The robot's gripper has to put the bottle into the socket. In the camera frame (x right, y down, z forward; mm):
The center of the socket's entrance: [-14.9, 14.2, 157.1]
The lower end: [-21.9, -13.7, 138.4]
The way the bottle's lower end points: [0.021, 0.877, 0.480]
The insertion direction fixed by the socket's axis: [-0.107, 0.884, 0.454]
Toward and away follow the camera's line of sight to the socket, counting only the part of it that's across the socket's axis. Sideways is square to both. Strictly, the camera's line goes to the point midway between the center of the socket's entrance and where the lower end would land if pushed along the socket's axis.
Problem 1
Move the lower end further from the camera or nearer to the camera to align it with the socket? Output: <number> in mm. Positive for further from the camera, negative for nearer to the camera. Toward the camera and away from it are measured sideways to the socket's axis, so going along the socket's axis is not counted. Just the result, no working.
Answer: 3.1

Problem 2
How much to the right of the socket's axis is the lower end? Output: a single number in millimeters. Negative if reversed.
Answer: -10.9

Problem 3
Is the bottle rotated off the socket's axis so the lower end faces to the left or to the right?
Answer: Right

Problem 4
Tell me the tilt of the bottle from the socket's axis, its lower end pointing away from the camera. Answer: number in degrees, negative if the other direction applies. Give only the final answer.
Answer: 1
